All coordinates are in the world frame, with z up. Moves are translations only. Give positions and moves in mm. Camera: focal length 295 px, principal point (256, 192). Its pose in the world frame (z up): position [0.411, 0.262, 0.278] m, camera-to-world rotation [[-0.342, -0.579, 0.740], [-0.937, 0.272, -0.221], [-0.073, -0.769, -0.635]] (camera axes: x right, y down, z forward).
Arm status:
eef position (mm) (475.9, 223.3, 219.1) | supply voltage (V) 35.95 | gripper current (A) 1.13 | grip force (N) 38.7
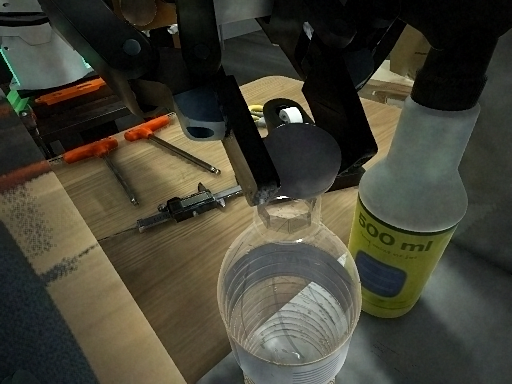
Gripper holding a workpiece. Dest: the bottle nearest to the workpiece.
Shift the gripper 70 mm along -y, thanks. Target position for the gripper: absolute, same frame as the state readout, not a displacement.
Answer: (475.9, 153.3, 219.1)
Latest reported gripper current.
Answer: 1.13 A
